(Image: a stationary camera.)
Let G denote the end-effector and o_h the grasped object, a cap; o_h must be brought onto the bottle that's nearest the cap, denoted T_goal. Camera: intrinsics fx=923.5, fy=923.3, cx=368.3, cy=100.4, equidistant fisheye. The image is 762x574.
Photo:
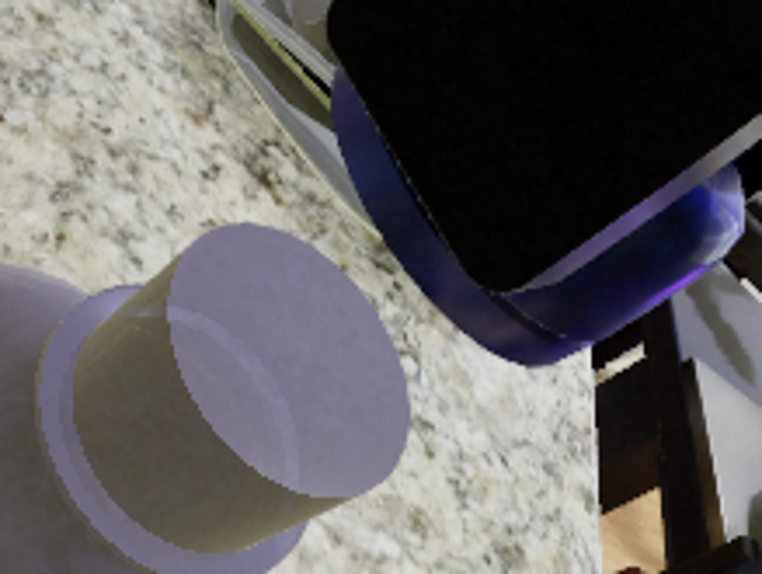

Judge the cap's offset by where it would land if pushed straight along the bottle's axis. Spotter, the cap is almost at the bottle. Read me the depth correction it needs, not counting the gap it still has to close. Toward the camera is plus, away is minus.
+8.2 mm
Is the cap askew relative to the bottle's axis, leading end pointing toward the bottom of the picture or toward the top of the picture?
up
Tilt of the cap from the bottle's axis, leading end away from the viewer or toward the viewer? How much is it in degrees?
4.3° toward
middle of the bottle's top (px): (299, 353)
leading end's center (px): (463, 201)
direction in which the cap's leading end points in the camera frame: [-0.72, 0.57, 0.40]
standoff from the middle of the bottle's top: 16.7 mm
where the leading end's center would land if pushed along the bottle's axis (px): (331, 299)
